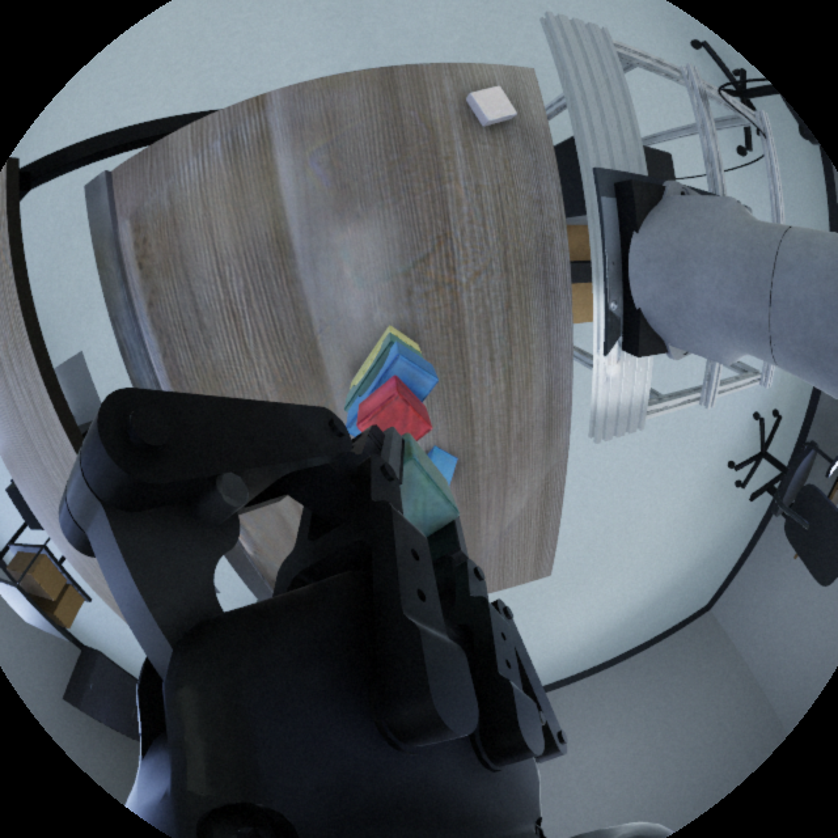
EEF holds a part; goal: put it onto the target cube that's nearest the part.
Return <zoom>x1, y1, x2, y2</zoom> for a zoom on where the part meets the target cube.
<zoom>260, 290, 520, 550</zoom>
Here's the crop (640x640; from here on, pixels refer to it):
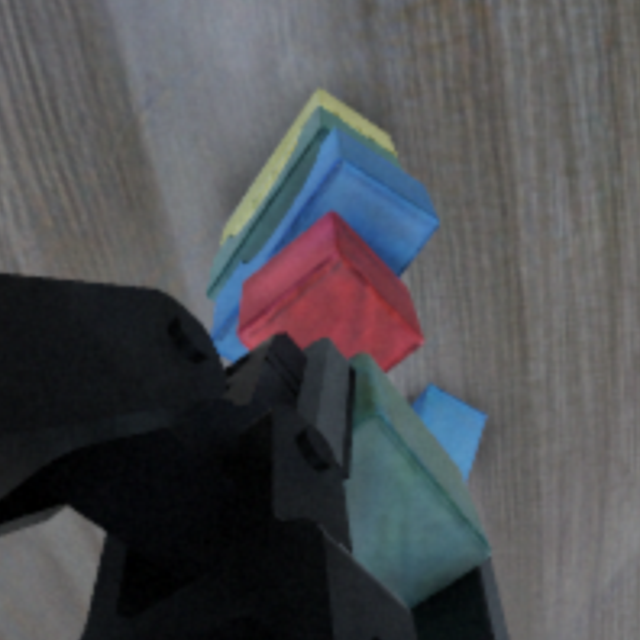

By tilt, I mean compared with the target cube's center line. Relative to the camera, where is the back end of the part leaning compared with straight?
Toward the camera

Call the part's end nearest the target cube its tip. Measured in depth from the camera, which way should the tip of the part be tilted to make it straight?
Toward the camera

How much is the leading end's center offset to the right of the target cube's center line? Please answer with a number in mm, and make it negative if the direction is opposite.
-0.5

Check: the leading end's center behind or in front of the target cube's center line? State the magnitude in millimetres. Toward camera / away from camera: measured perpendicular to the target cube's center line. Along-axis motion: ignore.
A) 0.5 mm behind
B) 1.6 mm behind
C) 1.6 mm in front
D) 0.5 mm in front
B

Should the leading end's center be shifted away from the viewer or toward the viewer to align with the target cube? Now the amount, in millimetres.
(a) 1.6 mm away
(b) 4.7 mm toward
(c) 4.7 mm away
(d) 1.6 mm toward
d

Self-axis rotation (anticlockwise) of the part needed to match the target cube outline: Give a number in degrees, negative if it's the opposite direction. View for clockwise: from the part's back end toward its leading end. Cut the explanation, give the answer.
+5

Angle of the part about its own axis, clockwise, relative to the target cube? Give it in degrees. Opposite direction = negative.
+5
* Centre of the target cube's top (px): [331, 342]
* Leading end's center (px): [342, 461]
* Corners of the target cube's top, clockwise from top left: [234, 339], [339, 252], [427, 344], [324, 422]
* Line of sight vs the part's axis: 25°
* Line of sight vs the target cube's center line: 28°
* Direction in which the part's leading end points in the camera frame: [-0.10, -0.26, 0.96]
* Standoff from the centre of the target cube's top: 40.7 mm
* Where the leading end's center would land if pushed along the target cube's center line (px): [330, 349]
